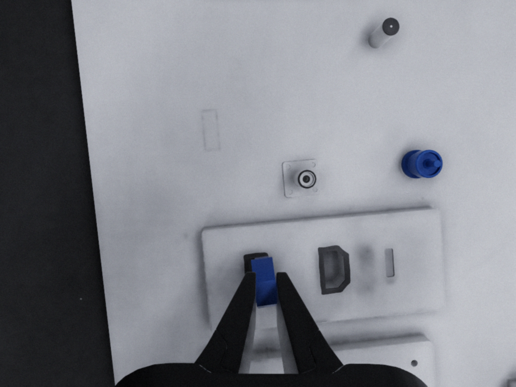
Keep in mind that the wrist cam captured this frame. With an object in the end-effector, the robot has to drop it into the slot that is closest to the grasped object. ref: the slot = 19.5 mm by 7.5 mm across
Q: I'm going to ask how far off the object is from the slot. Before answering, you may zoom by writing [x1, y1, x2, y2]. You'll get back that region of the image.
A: [200, 210, 300, 310]
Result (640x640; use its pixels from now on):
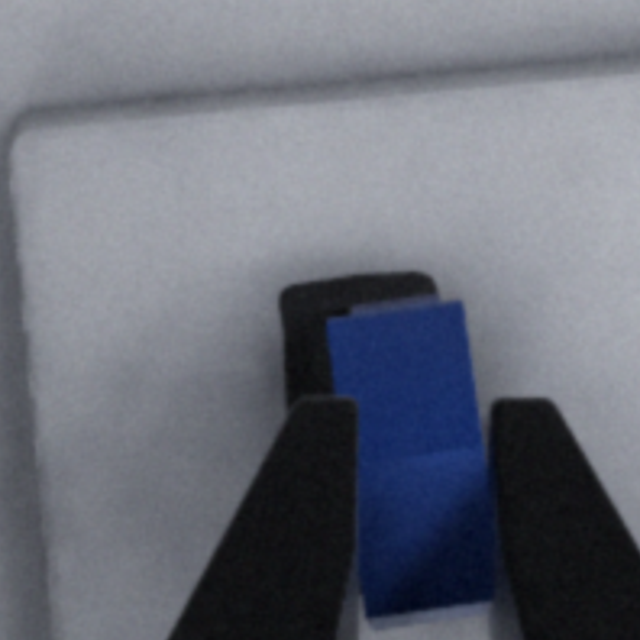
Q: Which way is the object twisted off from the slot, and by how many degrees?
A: Counterclockwise, 3.6°
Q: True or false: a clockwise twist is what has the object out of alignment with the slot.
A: False
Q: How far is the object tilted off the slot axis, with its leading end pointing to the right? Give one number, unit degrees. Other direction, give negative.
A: +2.7
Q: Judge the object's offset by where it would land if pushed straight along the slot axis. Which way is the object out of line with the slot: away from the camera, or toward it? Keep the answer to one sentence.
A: It is out of line toward the camera.
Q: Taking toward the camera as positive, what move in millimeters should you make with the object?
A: -1.4 mm
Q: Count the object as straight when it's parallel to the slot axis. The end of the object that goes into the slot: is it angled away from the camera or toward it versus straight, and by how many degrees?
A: Away from the camera, 1.7°
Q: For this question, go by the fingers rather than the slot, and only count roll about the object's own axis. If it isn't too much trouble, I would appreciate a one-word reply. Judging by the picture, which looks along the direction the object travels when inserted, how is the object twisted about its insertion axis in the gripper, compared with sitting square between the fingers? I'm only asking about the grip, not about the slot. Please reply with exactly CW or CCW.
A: CCW
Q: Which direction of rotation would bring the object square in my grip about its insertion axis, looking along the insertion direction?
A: Clockwise
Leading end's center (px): (414, 423)
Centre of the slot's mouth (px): (369, 434)
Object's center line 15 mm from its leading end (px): (419, 480)
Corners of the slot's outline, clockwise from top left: (308, 310), (408, 301), (430, 557), (330, 567)
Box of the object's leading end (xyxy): [351, 292, 476, 553]
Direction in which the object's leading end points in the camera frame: [0.00, -0.04, 1.00]
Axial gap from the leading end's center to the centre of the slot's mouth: 5.0 mm
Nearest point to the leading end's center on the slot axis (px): (373, 453)
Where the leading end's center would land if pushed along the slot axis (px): (409, 405)
